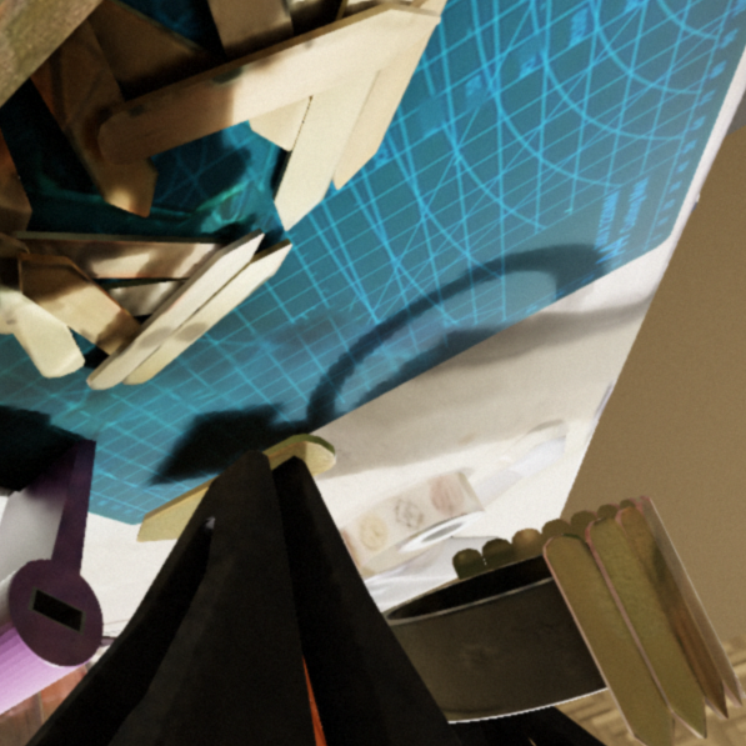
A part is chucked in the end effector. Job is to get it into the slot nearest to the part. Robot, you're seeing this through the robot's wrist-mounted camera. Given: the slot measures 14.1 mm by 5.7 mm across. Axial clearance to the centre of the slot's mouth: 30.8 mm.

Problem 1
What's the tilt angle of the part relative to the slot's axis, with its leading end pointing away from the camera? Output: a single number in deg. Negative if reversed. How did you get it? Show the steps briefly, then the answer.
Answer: If it were straight, the part would be seen about 51° from end-on
It's seen about 41° from end-on
Its back end leans 51 - 41 = 10° toward the camera, so its leading end points away from the camera
=> 10
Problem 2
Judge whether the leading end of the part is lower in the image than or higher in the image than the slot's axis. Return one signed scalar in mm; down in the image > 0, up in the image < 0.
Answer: -3.4
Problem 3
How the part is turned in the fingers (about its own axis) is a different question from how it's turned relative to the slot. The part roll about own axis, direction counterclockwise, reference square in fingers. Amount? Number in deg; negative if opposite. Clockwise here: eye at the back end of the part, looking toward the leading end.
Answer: 5
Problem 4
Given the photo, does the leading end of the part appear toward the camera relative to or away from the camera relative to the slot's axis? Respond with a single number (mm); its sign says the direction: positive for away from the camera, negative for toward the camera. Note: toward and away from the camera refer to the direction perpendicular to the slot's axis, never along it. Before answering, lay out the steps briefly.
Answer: Leading end at (138, 538), slot at (58, 610)
Gap along the axis ≈ 30.8 mm
Pushed straight in, it lands at (60, 593)
Its miss has a component of 11.3 px away from the camera
Scale that way ≈ 2.99 px/mm
Offset = 11.3 / 2.99 = 3.8 mm
=> 3.8
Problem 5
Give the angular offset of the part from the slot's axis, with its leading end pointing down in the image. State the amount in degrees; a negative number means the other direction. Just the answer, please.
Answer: -6
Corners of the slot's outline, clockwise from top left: (36, 589), (82, 612), (79, 632), (32, 609)
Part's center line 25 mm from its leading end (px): (209, 503)
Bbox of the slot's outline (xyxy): [32, 589, 82, 632]
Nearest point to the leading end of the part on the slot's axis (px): (137, 556)
